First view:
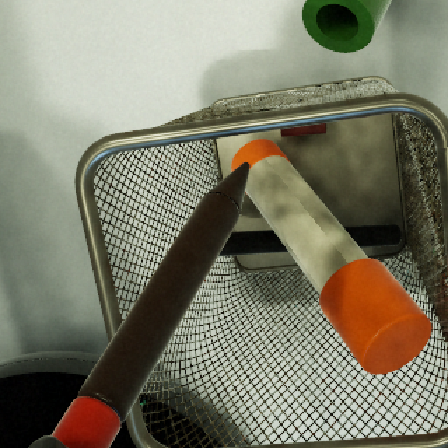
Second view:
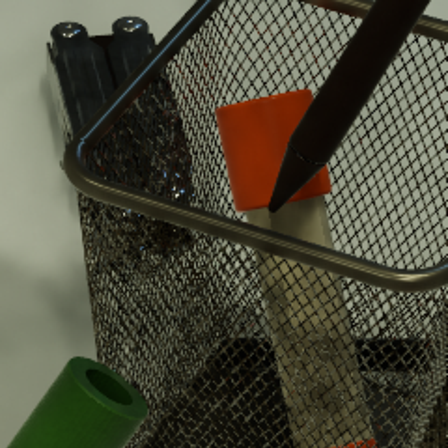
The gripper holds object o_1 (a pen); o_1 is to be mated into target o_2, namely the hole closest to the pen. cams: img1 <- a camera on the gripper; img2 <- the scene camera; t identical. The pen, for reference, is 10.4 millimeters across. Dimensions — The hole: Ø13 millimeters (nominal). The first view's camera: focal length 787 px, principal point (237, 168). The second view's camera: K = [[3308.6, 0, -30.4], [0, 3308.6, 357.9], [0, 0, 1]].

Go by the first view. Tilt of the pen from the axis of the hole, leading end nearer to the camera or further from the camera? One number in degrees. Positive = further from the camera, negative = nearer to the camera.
+6
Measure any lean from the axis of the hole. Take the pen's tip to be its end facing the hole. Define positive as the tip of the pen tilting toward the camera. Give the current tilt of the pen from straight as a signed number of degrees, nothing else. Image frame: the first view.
-6
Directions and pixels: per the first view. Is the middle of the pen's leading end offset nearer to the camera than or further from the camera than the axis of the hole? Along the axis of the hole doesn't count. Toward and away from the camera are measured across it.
further
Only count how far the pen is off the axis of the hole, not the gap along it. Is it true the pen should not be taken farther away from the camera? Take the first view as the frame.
Yes
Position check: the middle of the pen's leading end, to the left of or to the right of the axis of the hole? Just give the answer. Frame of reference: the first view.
left
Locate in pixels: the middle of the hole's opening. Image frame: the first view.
(337, 22)
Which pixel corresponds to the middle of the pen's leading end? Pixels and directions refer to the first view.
(246, 164)
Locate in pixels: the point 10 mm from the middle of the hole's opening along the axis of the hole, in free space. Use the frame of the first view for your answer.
(325, 43)
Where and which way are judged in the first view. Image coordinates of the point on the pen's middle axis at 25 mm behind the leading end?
(206, 232)
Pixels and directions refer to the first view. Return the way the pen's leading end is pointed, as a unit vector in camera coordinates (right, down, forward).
[0.38, -0.63, 0.68]
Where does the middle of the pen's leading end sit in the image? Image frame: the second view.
(271, 210)
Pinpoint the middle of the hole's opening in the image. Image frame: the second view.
(109, 387)
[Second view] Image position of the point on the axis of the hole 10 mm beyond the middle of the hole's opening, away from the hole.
(133, 353)
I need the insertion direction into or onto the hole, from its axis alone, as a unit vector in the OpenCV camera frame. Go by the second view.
[-0.54, 0.76, 0.36]
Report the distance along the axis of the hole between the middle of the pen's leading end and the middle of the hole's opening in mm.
56.0 mm
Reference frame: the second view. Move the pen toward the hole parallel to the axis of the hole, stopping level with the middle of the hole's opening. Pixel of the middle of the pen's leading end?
(133, 399)
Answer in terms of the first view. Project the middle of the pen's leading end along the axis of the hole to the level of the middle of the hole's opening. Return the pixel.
(322, 33)
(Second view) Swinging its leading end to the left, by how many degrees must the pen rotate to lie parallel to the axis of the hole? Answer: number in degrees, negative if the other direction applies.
+4
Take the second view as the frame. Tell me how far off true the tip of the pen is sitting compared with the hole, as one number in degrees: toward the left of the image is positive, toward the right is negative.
-4°
